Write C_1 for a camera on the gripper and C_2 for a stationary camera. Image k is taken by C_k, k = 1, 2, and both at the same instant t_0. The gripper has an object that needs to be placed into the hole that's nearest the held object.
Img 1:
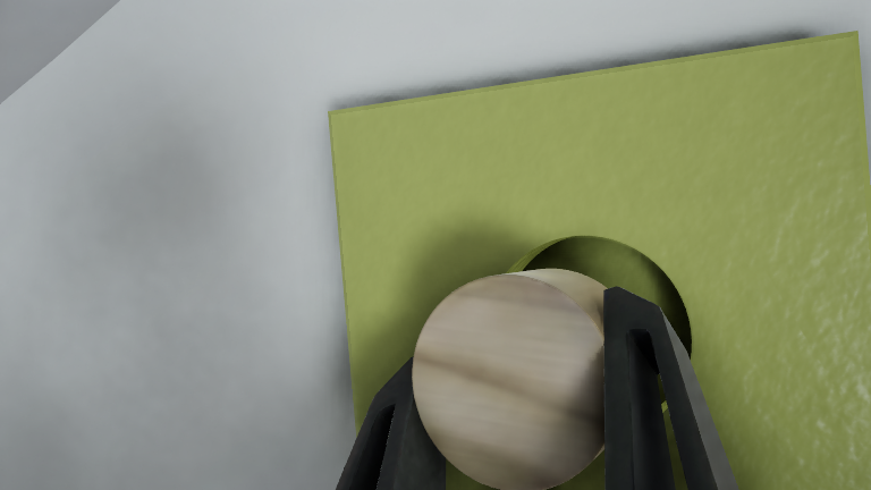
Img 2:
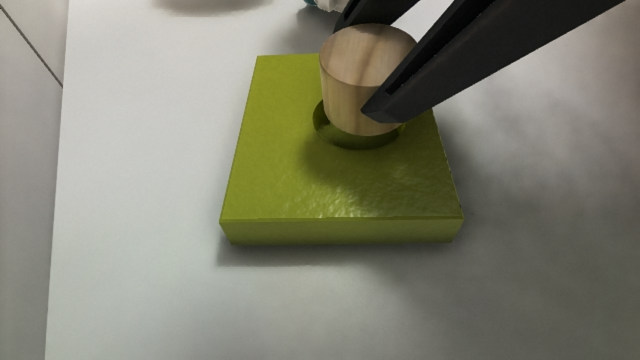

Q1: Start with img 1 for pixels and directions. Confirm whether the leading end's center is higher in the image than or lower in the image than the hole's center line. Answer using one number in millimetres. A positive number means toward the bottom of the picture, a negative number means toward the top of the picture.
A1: 3

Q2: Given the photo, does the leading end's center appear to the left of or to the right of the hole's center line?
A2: Left

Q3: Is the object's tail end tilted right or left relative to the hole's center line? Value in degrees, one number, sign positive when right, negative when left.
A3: -5

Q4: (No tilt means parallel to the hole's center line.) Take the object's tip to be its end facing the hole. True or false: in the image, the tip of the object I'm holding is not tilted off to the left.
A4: True
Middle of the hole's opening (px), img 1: (584, 338)
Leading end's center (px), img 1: (553, 361)
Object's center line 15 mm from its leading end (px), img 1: (523, 376)
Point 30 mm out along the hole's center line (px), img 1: (544, 369)
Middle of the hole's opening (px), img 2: (358, 116)
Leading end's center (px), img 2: (366, 103)
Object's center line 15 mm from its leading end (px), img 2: (368, 69)
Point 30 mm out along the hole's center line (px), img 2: (362, 45)
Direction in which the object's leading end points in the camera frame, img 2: [0.08, 0.55, 0.83]
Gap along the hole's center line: 9 mm
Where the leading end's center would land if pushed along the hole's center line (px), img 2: (365, 122)
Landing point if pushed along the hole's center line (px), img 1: (564, 352)
